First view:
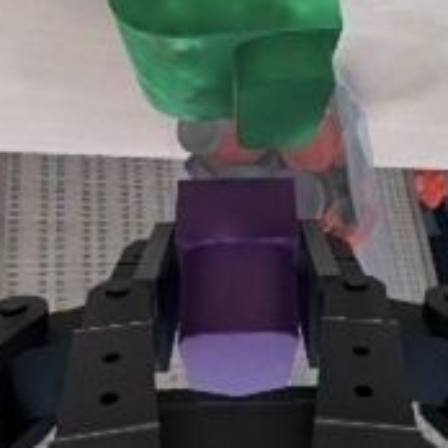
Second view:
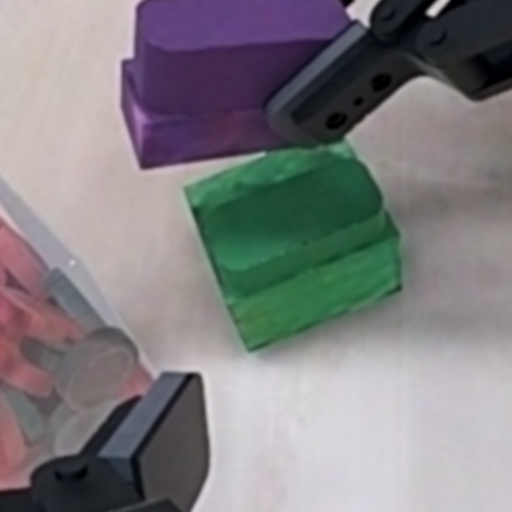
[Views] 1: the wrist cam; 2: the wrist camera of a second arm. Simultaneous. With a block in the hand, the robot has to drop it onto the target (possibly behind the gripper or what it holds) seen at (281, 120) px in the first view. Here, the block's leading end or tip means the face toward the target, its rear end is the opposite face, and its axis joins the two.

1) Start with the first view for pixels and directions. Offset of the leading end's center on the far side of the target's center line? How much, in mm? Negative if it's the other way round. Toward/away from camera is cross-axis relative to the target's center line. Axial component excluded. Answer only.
+8.6
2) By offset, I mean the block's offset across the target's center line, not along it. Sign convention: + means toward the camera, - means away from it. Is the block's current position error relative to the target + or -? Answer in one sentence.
The error is -.
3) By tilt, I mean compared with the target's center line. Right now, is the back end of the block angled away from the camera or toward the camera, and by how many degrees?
Toward the camera, 18.6 degrees
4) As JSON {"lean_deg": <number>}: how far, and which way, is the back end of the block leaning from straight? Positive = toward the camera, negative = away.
{"lean_deg": 18.6}
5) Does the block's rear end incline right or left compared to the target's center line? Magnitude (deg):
3.0° left
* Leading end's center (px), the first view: (237, 234)
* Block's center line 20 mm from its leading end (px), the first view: (238, 299)
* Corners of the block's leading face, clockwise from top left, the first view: (176, 178), (294, 176), (281, 276), (193, 278)
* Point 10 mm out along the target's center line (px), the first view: (285, 151)
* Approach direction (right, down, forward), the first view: [-0.10, -0.94, 0.33]
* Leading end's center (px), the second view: (230, 123)
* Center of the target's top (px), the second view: (292, 211)
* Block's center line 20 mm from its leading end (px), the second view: (238, 69)
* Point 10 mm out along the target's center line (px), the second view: (288, 193)
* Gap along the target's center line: 31.9 mm
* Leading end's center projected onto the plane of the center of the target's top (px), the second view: (248, 184)
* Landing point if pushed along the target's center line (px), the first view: (227, 135)
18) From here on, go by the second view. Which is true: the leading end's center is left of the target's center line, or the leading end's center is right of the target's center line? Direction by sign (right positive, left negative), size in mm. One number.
-12.0
